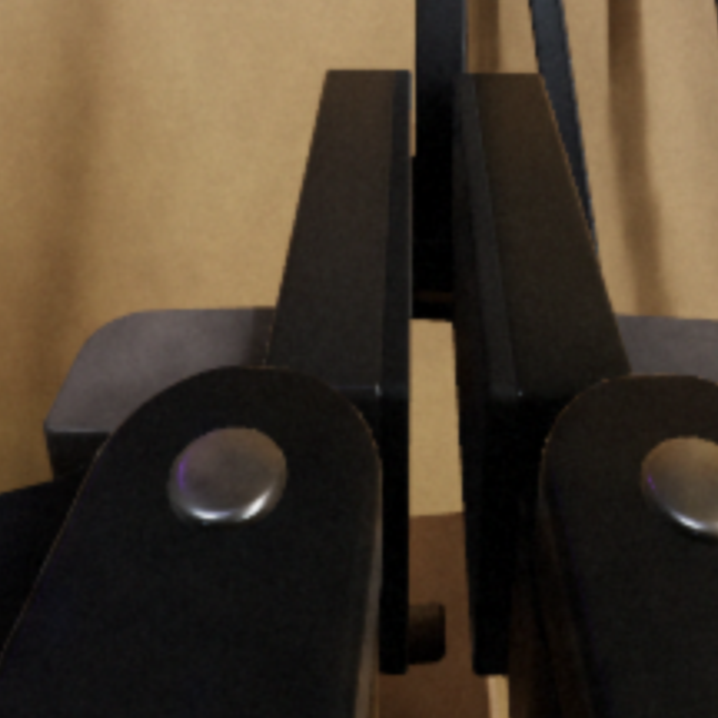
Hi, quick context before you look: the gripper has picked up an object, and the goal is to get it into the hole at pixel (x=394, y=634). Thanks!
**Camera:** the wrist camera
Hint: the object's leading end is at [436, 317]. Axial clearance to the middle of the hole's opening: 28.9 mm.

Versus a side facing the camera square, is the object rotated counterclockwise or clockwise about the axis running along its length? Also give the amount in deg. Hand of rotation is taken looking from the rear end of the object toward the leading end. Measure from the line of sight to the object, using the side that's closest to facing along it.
Clockwise, 10°

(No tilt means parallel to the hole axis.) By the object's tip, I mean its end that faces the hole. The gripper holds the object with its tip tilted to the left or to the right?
The tip is tilted to the left.

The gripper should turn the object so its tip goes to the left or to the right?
So the tip goes to the right.

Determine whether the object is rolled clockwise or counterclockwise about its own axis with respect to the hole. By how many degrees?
Clockwise, 10°

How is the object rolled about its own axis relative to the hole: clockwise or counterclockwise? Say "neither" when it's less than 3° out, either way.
Clockwise

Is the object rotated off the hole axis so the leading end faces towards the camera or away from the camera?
Towards

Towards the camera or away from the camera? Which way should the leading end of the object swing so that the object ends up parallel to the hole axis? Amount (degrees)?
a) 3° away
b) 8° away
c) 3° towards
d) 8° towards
b

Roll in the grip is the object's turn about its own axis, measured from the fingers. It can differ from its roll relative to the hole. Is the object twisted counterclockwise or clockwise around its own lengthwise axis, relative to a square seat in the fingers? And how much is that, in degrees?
Clockwise, 12°
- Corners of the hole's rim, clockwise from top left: [348, 609], [444, 601], [446, 661], [341, 670]
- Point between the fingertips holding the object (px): [432, 176]
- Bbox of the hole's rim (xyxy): [341, 601, 446, 670]
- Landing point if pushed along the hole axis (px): [474, 621]
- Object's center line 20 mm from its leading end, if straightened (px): [409, 91]
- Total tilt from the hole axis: 10°
